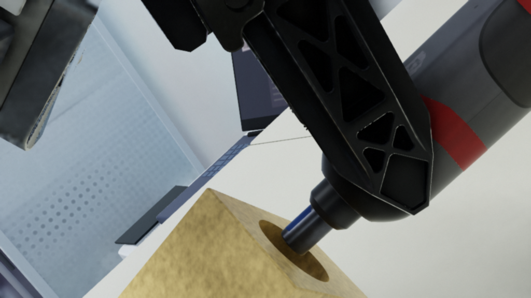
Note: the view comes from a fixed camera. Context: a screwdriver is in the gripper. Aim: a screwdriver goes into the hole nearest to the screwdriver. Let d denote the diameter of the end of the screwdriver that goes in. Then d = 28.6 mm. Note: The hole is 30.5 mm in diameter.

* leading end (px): (291, 243)
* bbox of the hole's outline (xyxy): [258, 219, 329, 282]
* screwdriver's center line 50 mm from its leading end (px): (407, 139)
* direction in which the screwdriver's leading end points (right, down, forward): [-0.71, 0.68, 0.20]
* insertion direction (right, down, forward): [-0.63, 0.77, 0.12]
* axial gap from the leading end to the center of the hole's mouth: 1.7 mm
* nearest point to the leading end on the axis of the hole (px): (297, 246)
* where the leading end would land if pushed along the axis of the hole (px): (288, 247)

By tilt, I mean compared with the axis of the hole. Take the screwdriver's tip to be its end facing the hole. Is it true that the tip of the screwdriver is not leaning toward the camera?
Yes

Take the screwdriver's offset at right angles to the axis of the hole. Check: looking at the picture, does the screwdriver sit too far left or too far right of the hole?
Too far left

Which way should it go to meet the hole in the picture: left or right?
Right

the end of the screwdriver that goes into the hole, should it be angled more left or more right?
right
